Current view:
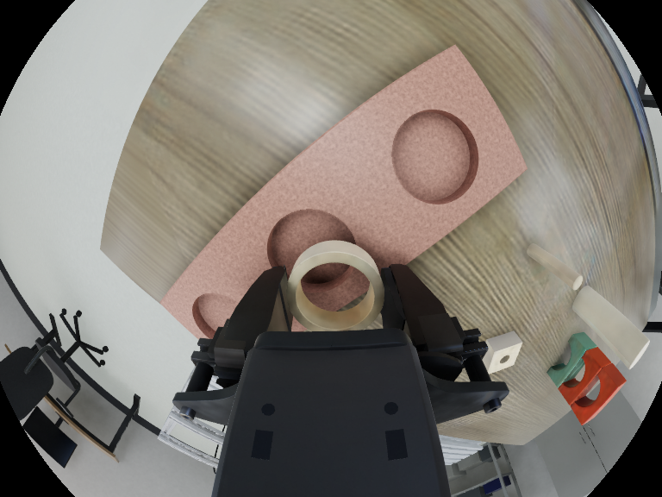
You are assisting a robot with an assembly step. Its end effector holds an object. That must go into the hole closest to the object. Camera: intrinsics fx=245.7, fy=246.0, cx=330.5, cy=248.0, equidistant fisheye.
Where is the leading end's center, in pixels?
[335, 282]
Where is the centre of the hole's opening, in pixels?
[311, 253]
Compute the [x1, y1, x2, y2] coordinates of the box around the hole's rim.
[266, 209, 356, 292]
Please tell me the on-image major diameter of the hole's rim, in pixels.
91 px
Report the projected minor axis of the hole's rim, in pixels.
82 px
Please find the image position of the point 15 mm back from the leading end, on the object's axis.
[335, 299]
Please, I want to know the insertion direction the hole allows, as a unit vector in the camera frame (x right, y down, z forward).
[0.03, -0.38, 0.92]
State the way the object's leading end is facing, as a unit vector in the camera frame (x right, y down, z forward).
[0.02, -0.33, 0.94]
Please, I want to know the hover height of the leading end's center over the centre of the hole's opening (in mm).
11.7 mm
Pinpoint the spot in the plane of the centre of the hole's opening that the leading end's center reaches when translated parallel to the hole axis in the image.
[335, 270]
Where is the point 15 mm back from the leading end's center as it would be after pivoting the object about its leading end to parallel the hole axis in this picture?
[335, 300]
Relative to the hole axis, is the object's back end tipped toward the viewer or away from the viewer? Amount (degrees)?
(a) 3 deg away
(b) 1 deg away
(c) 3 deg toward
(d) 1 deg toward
c
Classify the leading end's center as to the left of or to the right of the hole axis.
Right
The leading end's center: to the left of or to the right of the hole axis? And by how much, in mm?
Right, 13.0 mm
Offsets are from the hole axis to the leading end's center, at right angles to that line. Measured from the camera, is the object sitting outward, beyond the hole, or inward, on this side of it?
Outward
